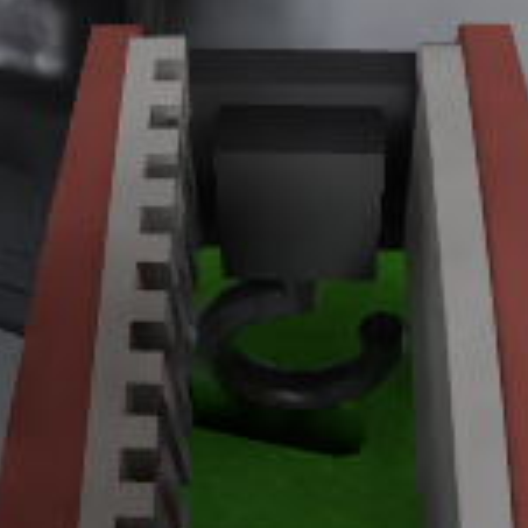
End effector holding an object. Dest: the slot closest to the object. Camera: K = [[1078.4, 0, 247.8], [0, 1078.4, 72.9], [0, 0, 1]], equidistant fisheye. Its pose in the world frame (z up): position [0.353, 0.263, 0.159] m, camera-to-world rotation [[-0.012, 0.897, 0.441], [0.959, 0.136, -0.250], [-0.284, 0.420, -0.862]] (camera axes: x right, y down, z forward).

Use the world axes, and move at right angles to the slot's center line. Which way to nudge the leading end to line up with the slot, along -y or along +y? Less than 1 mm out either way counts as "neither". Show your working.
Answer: Move right ≈ -3.2 mm, along [-0.06, 0.96, -0.29]
Move to the far side ≈ 0.1 mm, along [-0.20, -0.29, -0.94]
y: -3.2 × 0.96 + 0.1 × -0.29 = -3.1 mm
So: -y
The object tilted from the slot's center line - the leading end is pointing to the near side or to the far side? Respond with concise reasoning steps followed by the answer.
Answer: Leading end at (298, 402)
30 mm back along its center line: (300, 200)
If it were straight, that would be at (293, 191)
The difference has a component of 9.3 px to the near side
At about 8.62 px/mm, that's 9.3 / 8.62 = 1.1 mm
Its back end leans asin(1.1 / 30) = 2° that way, so its leading end points to the far side
So: Far side
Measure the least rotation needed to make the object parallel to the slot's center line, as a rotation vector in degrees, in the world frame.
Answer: [0, -2, 2]
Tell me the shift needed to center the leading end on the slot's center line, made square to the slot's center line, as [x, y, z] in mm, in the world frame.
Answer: [0.2, -3.1, 0.9]
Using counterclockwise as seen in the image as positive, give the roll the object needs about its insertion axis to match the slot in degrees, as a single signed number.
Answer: -13
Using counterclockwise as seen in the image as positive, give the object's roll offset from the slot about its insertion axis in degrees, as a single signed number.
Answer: 13
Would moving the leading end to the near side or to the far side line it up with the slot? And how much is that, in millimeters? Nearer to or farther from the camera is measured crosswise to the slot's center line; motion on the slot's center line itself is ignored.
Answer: 0.1 mm to the far side
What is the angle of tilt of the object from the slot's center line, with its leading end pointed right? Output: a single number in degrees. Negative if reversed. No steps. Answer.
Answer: -1
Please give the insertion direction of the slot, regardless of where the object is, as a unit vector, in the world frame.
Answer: [0.98, 0.00, -0.21]
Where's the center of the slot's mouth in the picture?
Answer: (267, 418)
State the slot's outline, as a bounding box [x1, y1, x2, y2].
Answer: [169, 380, 367, 456]
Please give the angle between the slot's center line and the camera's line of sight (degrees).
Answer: 34
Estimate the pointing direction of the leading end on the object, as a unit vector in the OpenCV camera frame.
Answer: [0.03, 0.77, 0.64]
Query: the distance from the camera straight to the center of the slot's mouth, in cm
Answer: 11.3 cm
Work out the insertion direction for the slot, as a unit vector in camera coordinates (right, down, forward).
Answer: [0.05, 0.79, 0.61]
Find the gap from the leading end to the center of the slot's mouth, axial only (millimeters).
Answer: 2.6
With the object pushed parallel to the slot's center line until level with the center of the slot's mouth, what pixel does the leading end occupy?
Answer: (298, 417)
